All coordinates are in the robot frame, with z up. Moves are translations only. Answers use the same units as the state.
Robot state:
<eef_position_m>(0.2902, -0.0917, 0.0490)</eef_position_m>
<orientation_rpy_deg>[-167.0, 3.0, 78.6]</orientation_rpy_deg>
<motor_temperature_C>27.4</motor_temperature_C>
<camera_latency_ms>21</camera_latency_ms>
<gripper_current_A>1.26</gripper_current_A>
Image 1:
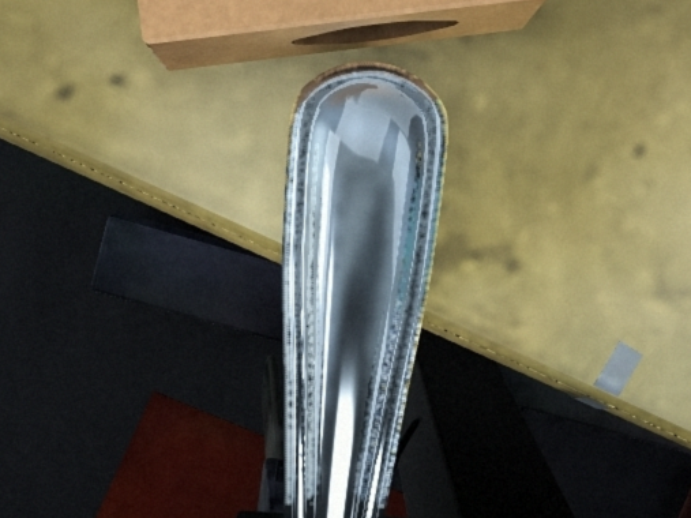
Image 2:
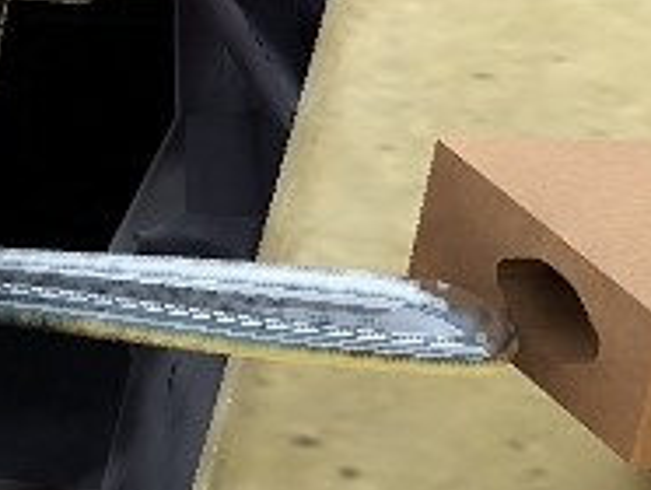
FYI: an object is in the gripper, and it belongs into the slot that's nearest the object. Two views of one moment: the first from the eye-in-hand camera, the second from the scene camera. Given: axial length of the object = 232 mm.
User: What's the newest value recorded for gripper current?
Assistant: 1.26 A
